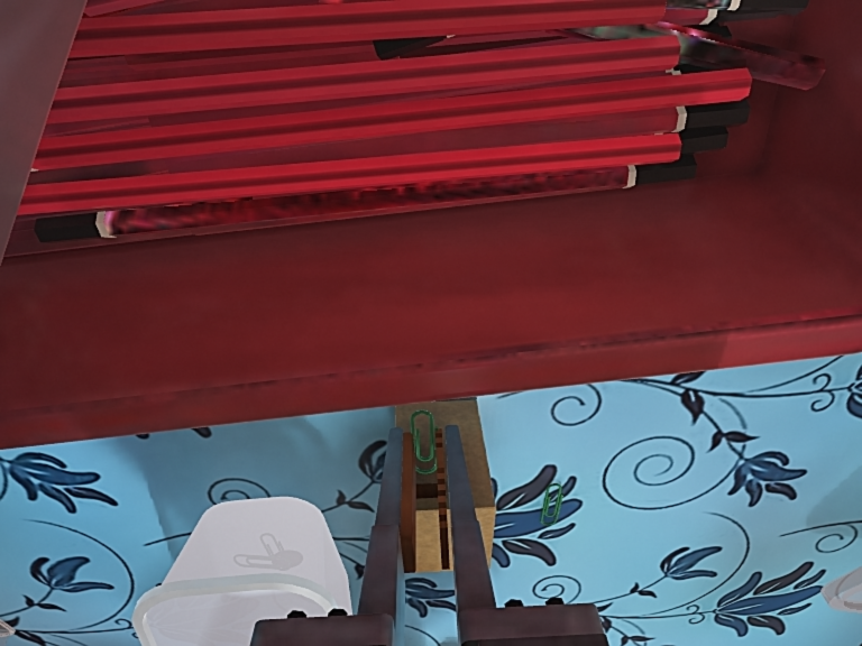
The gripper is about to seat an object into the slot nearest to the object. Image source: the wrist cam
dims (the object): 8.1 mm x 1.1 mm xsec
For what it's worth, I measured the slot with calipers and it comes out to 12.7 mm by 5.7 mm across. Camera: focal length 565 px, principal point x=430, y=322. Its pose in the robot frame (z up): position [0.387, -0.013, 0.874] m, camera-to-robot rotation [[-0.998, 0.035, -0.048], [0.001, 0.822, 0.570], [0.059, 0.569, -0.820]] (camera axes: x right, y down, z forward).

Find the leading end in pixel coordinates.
x=425, y=473
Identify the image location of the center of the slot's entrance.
x=426, y=490
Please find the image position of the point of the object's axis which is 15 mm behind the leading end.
x=424, y=442
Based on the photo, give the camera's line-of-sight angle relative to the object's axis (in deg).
37
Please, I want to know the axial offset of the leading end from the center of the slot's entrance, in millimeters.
6.3
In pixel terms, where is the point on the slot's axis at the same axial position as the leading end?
x=426, y=477
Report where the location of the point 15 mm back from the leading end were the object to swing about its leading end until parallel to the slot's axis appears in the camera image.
x=425, y=440
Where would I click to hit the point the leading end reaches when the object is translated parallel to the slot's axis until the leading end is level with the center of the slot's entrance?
x=425, y=486
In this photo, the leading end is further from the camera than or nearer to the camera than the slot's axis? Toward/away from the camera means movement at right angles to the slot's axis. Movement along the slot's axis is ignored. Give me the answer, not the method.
Further
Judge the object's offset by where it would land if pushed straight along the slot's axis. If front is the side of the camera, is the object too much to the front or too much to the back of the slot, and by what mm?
Too much to the back, 1.9 mm.
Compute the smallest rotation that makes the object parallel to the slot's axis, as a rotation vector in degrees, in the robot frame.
[4, 0, -1]
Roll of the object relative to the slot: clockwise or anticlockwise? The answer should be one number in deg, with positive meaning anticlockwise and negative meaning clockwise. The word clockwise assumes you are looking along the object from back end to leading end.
-3
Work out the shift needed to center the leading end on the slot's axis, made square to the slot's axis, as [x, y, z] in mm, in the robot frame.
[-0.3, 0.0, 1.9]
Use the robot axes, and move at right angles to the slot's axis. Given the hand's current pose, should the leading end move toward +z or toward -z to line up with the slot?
+z
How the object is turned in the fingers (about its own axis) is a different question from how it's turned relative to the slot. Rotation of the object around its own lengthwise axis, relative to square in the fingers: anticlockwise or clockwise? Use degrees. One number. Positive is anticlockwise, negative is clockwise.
-1
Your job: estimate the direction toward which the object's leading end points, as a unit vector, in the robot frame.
[-0.01, 1.00, -0.07]
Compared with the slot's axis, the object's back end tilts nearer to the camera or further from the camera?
Nearer
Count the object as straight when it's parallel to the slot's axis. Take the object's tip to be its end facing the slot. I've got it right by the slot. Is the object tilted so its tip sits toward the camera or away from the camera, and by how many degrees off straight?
Tip away from the camera, 4°
